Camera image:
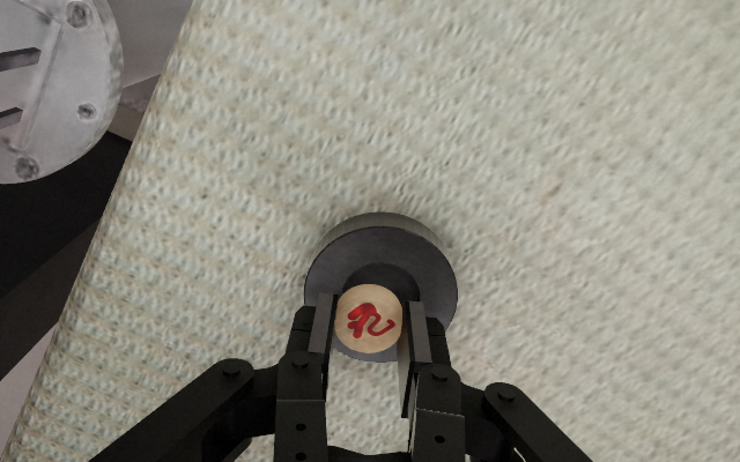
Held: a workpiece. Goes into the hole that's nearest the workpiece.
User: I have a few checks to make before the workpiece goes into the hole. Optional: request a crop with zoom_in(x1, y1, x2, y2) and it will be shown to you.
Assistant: zoom_in(290, 220, 450, 380)
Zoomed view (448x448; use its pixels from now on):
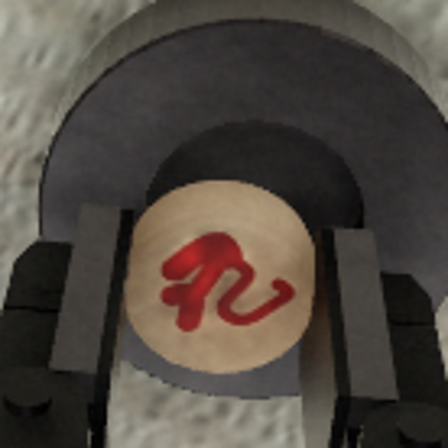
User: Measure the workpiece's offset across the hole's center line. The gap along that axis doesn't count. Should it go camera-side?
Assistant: Yes.
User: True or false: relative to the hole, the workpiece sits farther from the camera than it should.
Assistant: True
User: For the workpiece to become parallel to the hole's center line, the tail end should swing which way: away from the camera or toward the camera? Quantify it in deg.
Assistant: 6° toward
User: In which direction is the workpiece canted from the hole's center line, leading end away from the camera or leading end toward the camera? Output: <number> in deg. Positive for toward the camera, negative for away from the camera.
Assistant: 6
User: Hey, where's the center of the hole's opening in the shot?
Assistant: [253, 220]
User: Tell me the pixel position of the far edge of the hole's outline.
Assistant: [252, 315]
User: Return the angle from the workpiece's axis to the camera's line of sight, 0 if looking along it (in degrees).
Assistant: 36
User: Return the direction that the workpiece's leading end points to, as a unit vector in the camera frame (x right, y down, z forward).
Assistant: [0.01, -0.47, 0.88]
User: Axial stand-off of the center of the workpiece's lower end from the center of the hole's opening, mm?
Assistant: 3.4 mm
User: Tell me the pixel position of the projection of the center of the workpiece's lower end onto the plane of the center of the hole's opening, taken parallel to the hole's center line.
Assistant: [221, 239]
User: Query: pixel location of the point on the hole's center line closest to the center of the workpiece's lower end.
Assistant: [254, 232]
